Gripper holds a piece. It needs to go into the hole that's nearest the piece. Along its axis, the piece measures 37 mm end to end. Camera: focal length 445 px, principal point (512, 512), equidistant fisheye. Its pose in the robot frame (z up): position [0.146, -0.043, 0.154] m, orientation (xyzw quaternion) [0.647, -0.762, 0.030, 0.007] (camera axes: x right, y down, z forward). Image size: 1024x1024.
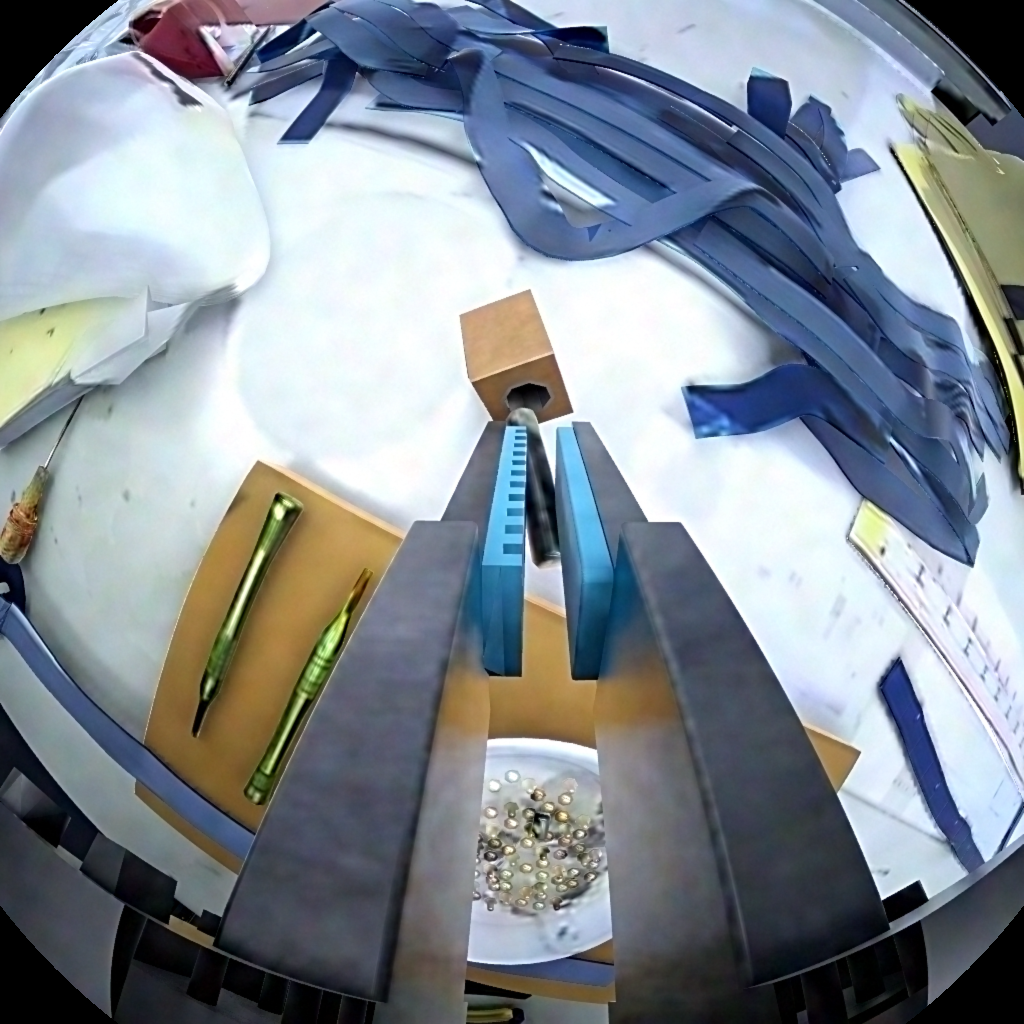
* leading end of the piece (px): (520, 415)
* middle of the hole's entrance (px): (527, 398)
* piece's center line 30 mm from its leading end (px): (544, 529)
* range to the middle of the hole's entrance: 10.5 cm
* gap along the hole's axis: 2.7 mm
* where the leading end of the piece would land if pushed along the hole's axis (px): (518, 406)
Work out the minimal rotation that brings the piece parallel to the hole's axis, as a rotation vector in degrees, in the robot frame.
[0, 0, 1]
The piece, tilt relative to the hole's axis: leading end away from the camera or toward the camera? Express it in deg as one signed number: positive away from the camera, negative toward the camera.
0
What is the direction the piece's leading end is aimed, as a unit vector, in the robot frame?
[0.89, -0.02, -0.45]
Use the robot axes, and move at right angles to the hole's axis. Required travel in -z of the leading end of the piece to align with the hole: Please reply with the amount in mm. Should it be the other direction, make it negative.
-2.0
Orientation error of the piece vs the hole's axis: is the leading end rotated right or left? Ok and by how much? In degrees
right, 1°
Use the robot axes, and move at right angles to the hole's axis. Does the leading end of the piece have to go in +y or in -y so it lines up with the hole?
-y
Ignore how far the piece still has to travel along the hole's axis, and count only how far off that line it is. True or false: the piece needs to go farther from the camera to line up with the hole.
False
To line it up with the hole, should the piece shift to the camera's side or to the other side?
the camera's side
